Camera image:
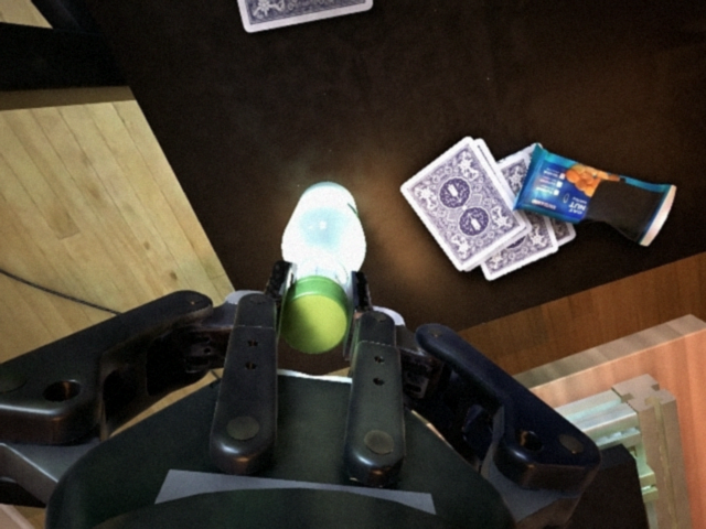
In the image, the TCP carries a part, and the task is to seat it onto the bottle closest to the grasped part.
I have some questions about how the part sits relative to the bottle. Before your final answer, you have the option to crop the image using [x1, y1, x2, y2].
[290, 240, 410, 360]
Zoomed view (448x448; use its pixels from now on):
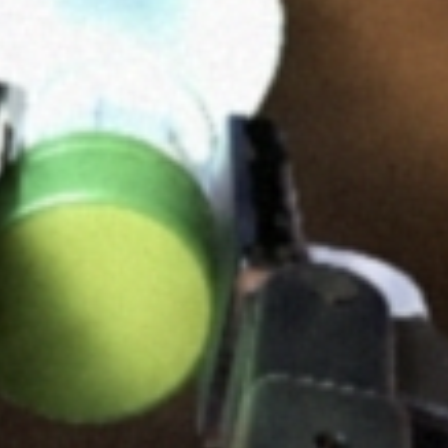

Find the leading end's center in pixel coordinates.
(95, 243)

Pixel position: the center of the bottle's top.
(111, 219)

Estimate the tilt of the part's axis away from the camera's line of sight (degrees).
27

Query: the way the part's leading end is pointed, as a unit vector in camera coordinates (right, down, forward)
[-0.05, -0.35, 0.93]

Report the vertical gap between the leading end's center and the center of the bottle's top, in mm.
2.8

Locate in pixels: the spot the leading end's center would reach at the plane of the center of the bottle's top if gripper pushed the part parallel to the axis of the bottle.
(96, 231)

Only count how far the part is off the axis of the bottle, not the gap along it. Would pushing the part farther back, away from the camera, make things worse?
Yes

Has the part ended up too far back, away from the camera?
Yes

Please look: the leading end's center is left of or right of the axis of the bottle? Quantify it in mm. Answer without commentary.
1.6 mm left

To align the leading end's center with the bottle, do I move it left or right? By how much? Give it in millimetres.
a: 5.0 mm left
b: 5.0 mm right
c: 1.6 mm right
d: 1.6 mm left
c
